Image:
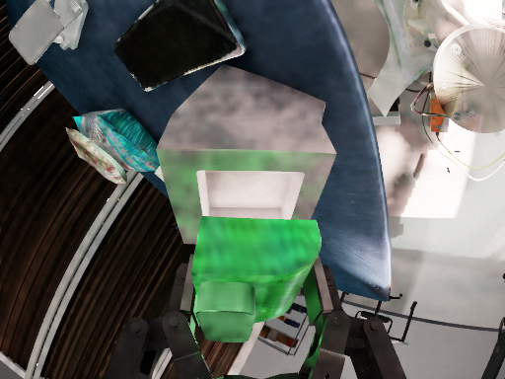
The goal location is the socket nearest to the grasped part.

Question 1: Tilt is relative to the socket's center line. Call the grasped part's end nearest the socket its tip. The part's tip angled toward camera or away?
away
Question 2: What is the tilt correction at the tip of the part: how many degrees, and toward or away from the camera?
8° toward the camera
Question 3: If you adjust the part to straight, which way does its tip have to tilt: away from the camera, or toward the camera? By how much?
Toward the camera, 8 degrees
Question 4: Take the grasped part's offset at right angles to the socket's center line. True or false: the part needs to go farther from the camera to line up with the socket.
False
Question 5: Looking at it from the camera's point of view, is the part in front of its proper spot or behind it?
behind
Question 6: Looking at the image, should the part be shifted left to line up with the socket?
Yes
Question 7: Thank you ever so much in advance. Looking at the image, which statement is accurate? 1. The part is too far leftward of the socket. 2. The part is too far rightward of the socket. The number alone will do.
2
